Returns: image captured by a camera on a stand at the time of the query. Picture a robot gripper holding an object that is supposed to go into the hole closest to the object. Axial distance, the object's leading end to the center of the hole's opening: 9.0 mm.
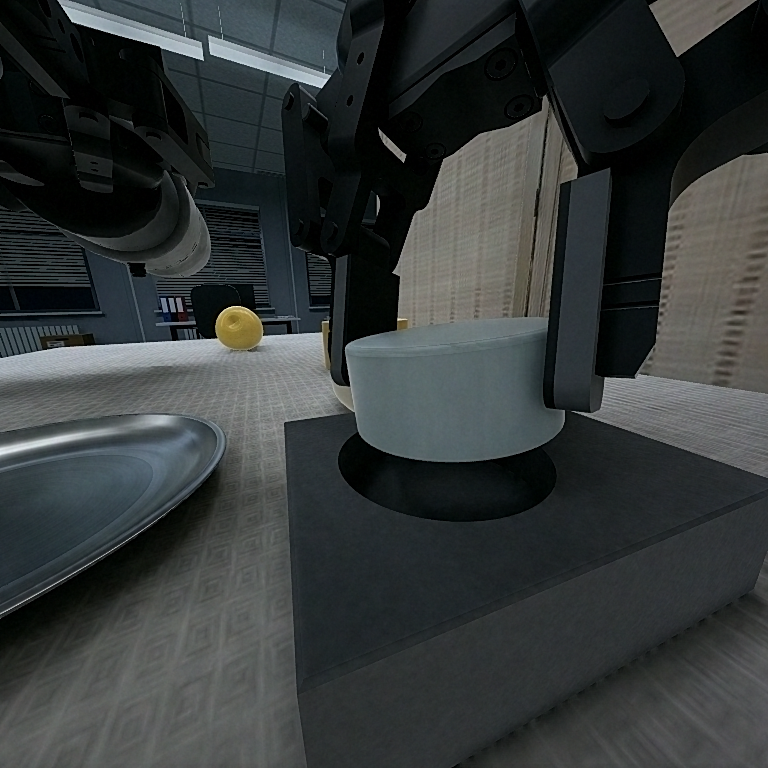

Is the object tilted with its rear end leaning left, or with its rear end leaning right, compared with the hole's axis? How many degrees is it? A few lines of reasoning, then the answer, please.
Bottom at (452, 413)
20 mm back along its center line: (446, 339)
If it were straight, that would be at (454, 338)
The difference has a component of 8.1 px left
At about 4.05 px/mm, that's 8.1 / 4.05 = 2.0 mm
Its rear end leans asin(2.0 / 20) = 6° that way, so its bottom points right
=> 6° left
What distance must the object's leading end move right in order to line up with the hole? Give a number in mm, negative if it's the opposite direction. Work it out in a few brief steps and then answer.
Bottom at (452, 413), hole at (440, 450)
Gap along the axis ≈ 9.0 mm
Pushed straight in, it lands at (451, 443)
Its miss has a component of 11.3 px right
Scale that way ≈ 3.78 px/mm
Offset = 11.3 / 3.78 = 3.0 mm
=> -3.0
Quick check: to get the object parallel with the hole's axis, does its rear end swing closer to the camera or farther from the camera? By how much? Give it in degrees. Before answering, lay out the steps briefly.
If it were straight, the object would be seen about 70° from end-on
It's seen about 69° from end-on
Its rear end leans 70 - 69 = 1° closer to the camera, so its bottom points farther from the camera
=> 1° farther
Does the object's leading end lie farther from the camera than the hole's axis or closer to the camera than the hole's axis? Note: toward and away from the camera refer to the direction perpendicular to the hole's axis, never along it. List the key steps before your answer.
Bottom at (452, 413), hole at (440, 450)
Gap along the axis ≈ 9.0 mm
Pushed straight in, it lands at (451, 443)
Its miss has a component of 7.8 px farther from the camera
Scale that way ≈ 1.67 px/mm
Offset = 7.8 / 1.67 = 4.7 mm
=> Farther
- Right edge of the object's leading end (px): (558, 408)
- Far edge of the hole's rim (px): (442, 415)
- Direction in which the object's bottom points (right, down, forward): [0.13, 0.96, 0.25]
